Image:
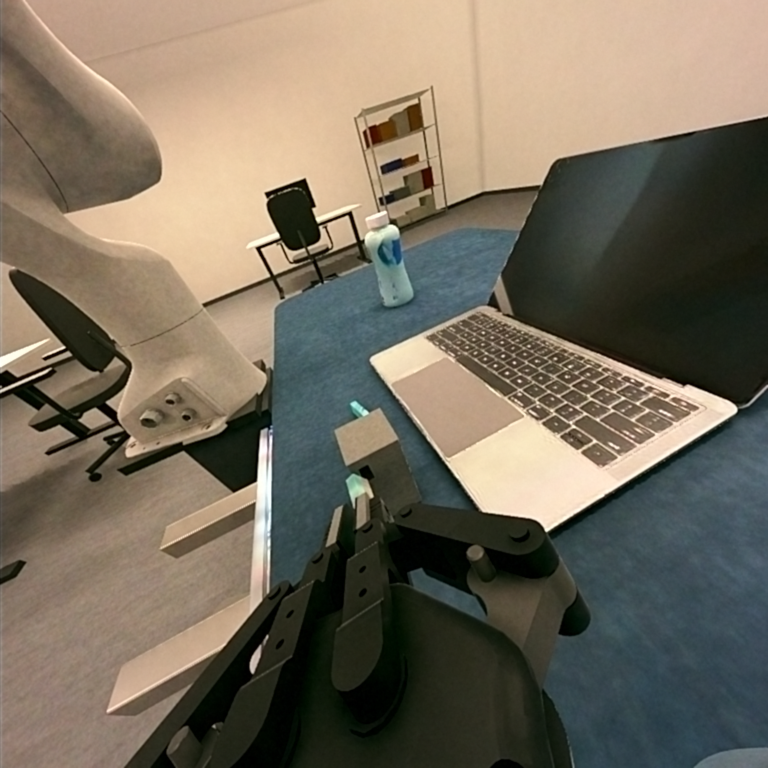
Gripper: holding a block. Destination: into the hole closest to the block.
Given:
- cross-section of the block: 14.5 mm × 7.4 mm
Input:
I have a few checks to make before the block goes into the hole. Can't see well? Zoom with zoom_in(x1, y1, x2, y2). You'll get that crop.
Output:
zoom_in(310, 430, 410, 530)
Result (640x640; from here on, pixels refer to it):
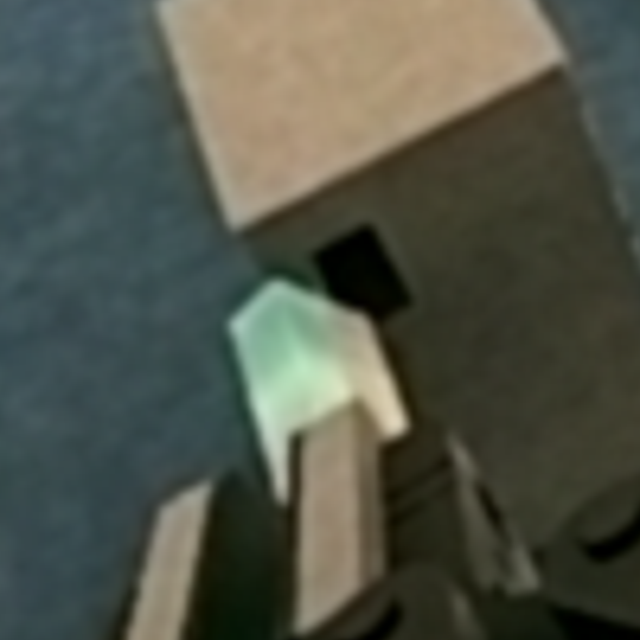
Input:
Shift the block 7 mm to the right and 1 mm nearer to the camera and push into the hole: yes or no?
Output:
No. Twist the block 27° clockwise, as seen from its rear end. Then make that move, and slide it straight in.
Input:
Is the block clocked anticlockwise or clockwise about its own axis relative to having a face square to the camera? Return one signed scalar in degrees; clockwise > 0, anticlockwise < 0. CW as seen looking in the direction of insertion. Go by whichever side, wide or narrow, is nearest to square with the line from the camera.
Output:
-35
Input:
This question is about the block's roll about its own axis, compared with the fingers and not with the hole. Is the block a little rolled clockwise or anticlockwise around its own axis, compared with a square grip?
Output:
Anticlockwise
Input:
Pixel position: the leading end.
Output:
(299, 320)
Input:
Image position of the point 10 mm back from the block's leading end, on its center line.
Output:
(324, 394)
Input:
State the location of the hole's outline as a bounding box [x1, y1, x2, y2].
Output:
[294, 220, 416, 342]
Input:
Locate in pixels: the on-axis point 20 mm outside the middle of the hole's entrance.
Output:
(417, 433)
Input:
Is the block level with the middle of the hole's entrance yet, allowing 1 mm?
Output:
Yes
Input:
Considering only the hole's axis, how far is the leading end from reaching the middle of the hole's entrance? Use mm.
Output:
1 mm
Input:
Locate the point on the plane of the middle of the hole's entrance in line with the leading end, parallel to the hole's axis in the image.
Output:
(297, 314)
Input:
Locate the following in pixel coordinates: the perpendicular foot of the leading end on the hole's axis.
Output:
(359, 288)
